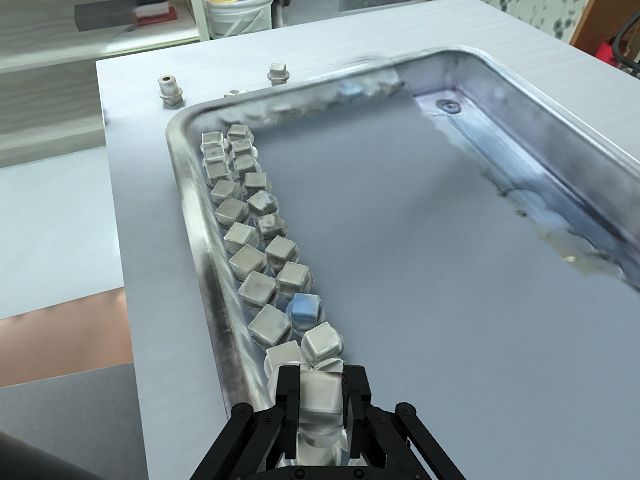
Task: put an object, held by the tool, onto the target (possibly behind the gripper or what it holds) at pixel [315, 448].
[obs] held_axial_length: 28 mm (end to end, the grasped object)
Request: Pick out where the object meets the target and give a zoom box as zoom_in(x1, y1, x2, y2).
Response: zoom_in(250, 340, 390, 480)
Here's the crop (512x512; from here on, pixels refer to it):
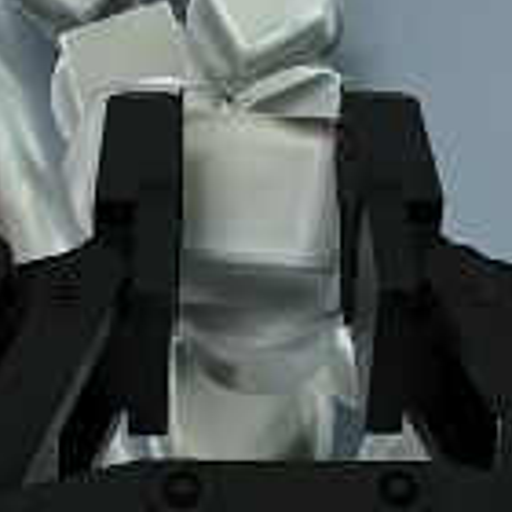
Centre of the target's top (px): (240, 397)
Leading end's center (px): (259, 321)
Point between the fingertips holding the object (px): (257, 128)
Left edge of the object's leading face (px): (180, 322)
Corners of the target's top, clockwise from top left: (168, 335), (296, 317), (316, 462), (180, 482)
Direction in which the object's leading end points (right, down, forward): [0.01, 0.83, 0.56]

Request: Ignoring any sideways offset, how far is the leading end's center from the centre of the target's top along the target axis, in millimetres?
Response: Hard to tell when looking along the axis: roughly 16 to 40 mm. A side view would help.
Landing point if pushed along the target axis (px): (260, 381)

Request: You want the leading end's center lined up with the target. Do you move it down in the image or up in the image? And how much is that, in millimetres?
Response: Down, 2.0 mm

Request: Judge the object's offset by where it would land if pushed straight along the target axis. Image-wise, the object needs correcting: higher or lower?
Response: Lower

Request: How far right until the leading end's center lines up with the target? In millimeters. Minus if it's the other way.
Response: -2.8

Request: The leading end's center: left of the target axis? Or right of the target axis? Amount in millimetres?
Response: Right, 2.8 mm

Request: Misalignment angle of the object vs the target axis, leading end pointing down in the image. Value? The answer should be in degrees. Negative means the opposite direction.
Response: +14.9
